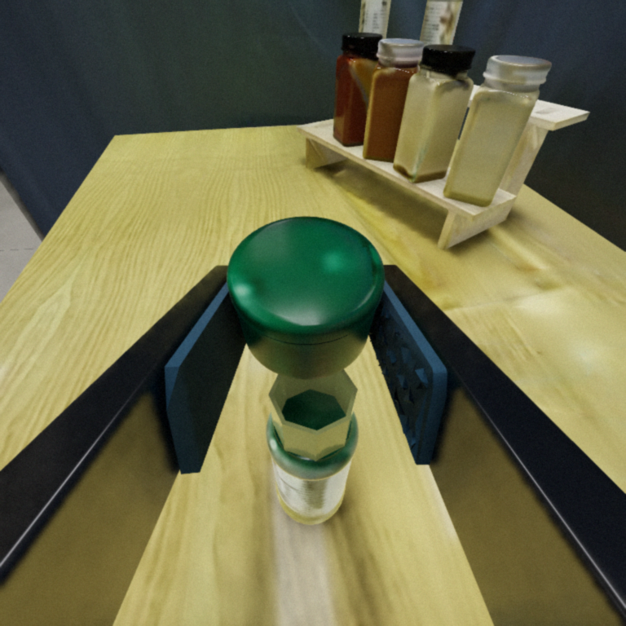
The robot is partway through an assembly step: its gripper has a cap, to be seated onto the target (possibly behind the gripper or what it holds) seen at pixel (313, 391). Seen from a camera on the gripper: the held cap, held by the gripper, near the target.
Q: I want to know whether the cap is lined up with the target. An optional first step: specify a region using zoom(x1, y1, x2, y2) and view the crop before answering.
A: zoom(140, 190, 420, 470)
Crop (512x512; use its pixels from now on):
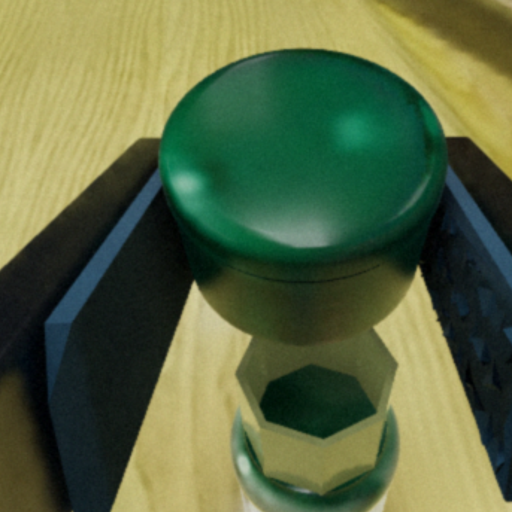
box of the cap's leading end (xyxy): [189, 157, 417, 347]
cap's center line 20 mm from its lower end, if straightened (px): (304, 135)
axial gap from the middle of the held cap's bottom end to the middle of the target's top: 0.027 m
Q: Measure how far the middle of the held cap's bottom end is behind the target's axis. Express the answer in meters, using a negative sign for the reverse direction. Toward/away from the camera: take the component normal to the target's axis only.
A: 0.005
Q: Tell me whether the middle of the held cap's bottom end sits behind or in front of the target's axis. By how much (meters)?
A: behind, 0.005 m
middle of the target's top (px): (317, 368)
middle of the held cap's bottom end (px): (304, 242)
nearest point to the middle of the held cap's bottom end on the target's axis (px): (320, 269)
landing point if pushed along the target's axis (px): (304, 342)
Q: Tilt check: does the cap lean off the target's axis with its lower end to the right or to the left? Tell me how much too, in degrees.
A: 0°
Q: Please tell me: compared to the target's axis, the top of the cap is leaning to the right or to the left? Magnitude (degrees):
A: 0°
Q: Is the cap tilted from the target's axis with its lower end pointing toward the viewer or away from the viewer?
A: away
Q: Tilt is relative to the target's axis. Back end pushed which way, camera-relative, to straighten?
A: Away from the camera.
